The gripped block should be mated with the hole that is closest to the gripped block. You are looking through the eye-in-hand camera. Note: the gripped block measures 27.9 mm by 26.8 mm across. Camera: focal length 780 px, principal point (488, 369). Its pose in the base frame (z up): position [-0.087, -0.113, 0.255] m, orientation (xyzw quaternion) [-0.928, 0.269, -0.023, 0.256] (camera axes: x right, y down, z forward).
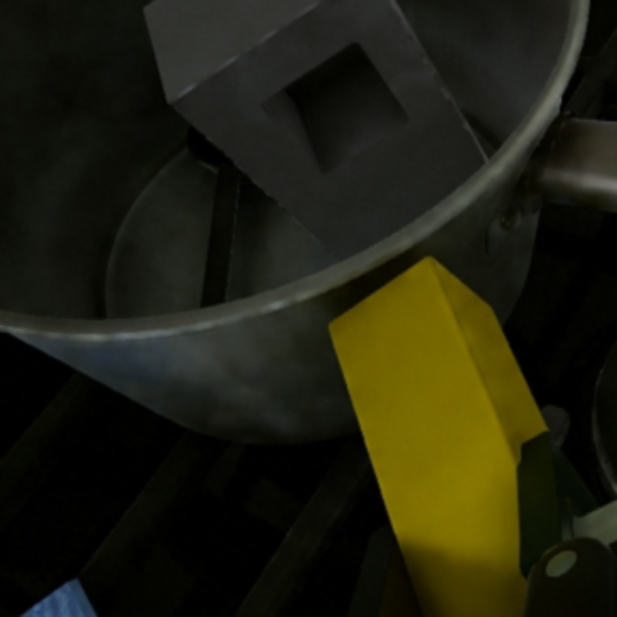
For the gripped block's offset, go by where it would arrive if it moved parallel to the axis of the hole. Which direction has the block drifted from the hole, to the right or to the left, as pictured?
It has drifted to the left.
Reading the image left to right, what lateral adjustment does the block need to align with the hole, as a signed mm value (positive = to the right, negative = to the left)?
+2.4 mm
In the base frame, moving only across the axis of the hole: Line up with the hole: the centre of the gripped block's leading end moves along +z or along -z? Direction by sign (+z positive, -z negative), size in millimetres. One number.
-1.7
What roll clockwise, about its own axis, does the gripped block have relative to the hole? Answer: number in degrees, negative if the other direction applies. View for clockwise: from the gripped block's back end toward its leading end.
-6
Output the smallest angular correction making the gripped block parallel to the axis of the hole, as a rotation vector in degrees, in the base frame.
[0, 0, 1]
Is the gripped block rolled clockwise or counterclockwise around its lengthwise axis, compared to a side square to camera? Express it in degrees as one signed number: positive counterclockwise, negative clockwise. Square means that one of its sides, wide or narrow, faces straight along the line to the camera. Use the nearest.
21
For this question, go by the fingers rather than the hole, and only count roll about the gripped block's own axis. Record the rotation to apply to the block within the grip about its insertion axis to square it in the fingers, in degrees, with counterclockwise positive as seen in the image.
-3°
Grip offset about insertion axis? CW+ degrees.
-3°
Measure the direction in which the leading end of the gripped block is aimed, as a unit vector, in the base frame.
[0.18, 0.98, 0.00]
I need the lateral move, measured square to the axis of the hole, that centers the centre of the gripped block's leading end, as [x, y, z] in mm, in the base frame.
[2.5, -0.4, -1.7]
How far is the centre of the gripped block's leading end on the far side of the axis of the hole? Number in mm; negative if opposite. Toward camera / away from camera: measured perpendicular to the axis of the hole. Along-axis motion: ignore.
-1.9
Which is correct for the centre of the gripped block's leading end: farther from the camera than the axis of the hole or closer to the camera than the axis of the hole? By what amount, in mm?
1.9 mm closer
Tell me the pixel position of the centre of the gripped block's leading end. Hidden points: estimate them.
(412, 314)
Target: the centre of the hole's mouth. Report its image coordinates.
(338, 112)
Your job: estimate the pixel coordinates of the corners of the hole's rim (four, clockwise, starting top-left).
(258, 104), (356, 40), (411, 120), (323, 175)
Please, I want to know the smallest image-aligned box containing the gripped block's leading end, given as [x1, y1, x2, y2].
[324, 252, 491, 366]
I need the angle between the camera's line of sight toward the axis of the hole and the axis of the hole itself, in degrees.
40
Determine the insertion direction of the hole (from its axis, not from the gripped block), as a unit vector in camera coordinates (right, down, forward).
[-0.36, -0.79, 0.49]
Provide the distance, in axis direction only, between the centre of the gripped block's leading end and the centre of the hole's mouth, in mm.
69.8
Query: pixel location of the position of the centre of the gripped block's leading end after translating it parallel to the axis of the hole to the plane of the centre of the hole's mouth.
(328, 110)
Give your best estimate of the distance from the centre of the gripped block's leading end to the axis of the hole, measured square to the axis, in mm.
3.0
